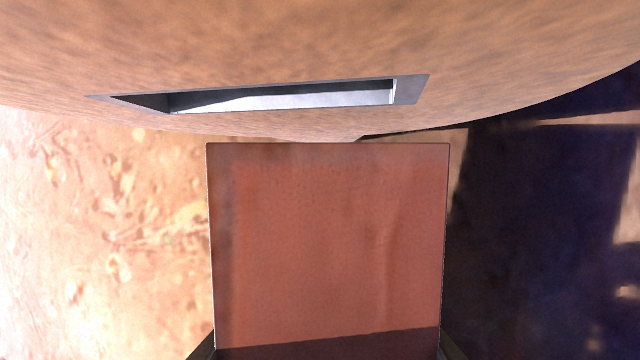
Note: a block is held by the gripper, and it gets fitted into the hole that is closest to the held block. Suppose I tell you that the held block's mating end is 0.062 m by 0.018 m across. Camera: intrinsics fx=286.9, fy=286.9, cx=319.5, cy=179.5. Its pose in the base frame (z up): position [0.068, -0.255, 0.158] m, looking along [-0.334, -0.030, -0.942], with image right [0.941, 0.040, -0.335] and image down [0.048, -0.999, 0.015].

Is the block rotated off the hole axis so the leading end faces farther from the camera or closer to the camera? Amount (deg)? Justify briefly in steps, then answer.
Leading end at (326, 142)
50 mm back along its center line: (326, 308)
If it were straight, that would be at (325, 319)
The difference has a component of 9.3 px farther from the camera
At about 1.69 px/mm, that's 9.3 / 1.69 = 5.5 mm
Its tail end leans asin(5.5 / 50) = 6° that way, so its leading end points closer to the camera
Answer: closer, 6 degrees

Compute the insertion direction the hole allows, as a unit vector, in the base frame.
[-0.04, 1.00, 0.00]

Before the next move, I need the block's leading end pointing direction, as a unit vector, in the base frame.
[0.00, 0.99, 0.11]

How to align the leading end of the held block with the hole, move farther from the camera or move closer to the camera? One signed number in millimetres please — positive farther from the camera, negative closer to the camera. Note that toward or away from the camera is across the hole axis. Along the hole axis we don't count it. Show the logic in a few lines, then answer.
Leading end at (326, 142), hole at (255, 100)
Gap along the axis ≈ 8.2 mm
Pushed straight in, it lands at (327, 113)
Its miss has a component of 10.9 px farther from the camera
Scale that way ≈ 0.91 px/mm
Offset = 10.9 / 0.91 = 12.0 mm
Answer: -12.0

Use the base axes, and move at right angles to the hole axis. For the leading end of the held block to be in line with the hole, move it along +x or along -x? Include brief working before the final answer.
Move right ≈ -18.0 mm, along [0.91, 0.03, -0.42]
Move farther from the camera ≈ -11.9 mm, along [-0.42, -0.02, -0.91]
x: -18.0 × 0.91 + -11.9 × -0.42 = -11.4 mm
Answer: -x

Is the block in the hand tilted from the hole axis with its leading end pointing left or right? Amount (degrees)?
left, 1 degree

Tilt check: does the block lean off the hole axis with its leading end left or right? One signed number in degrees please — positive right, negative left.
-1

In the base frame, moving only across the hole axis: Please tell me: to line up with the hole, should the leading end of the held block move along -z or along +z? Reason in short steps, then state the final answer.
Move right ≈ -18.0 mm, along [0.91, 0.03, -0.42]
Move farther from the camera ≈ -11.9 mm, along [-0.42, -0.02, -0.91]
z: -18.0 × -0.42 + -11.9 × -0.91 = 18.4 mm
Answer: +z

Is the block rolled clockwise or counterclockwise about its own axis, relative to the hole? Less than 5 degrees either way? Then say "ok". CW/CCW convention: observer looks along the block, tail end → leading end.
clockwise

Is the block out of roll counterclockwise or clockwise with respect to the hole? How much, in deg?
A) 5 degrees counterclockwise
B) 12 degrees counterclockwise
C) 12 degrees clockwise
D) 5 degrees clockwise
C

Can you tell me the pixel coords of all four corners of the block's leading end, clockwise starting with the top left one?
(203, 142), (452, 142), (426, 142), (227, 142)

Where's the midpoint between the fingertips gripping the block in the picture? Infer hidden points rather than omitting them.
(325, 337)

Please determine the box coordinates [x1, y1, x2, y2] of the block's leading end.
[203, 142, 452, 142]

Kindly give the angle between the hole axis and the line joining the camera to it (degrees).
76 degrees

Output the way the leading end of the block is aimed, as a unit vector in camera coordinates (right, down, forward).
[0.00, -0.99, -0.13]

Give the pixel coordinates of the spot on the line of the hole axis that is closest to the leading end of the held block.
(255, 135)
